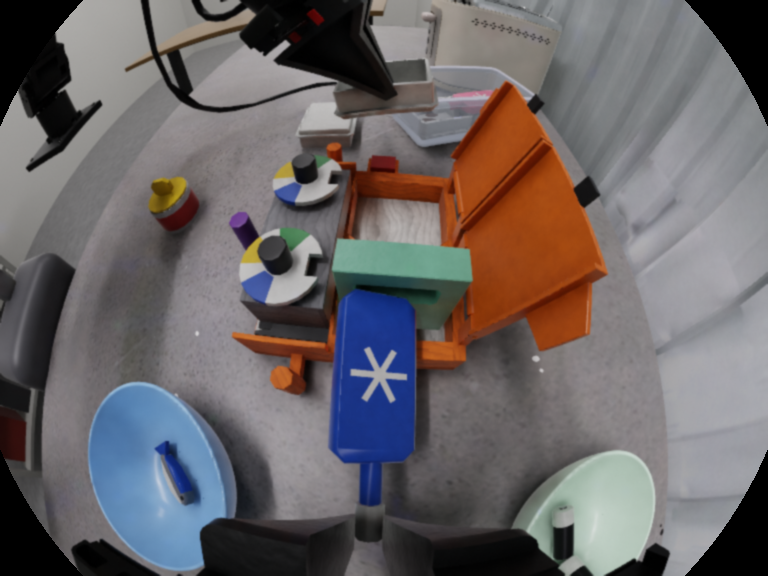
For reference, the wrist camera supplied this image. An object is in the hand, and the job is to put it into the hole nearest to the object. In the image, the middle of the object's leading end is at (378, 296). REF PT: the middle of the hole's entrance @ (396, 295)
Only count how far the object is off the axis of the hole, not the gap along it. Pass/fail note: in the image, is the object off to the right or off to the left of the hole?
Off to the left
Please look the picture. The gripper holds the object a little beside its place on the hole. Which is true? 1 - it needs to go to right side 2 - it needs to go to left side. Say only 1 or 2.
1
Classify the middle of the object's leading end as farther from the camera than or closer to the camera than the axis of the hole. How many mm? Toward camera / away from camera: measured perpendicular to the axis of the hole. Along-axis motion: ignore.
0.4 mm farther
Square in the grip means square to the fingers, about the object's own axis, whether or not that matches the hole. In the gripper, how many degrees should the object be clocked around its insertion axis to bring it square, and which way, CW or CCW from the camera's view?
19° CCW
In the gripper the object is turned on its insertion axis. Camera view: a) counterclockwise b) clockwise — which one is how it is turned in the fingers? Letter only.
b
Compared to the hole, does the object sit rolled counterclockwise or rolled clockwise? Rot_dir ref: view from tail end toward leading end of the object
clockwise
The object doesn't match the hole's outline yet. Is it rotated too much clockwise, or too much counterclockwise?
It's rotated too much clockwise.
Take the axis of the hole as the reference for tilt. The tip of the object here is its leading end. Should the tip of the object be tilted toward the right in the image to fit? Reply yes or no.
yes
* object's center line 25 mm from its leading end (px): (376, 342)
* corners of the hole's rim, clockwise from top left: (352, 284), (442, 290), (435, 305), (354, 299)
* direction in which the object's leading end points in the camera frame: [0.03, -0.91, 0.42]
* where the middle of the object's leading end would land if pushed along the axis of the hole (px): (378, 294)
